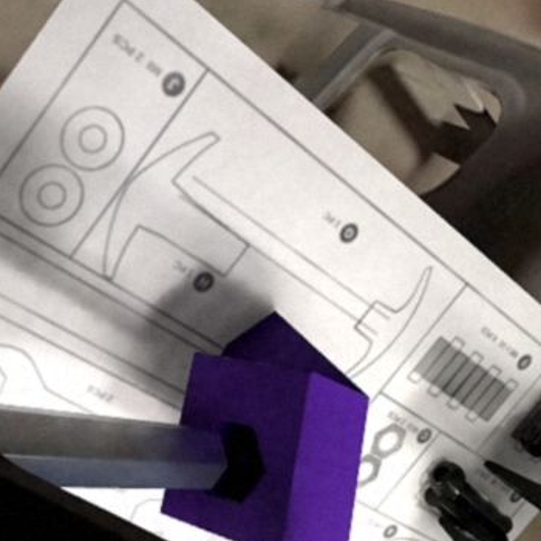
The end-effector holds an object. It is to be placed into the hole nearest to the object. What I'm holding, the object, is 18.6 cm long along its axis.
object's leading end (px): (202, 457)
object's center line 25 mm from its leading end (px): (150, 453)

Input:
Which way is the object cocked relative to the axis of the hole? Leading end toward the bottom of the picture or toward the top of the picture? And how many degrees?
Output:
up, 5°

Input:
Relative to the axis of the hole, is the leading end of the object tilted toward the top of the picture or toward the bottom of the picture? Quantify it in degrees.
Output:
up, 5°
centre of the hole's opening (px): (228, 460)

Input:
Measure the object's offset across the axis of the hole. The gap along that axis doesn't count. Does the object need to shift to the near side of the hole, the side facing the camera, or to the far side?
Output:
near

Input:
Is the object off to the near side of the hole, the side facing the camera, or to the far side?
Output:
far
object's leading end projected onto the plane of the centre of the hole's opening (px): (209, 458)

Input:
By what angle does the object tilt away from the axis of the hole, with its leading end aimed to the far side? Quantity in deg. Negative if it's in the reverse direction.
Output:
1

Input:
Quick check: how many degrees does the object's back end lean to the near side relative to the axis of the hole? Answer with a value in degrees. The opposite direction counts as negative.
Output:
1
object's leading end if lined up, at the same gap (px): (221, 459)
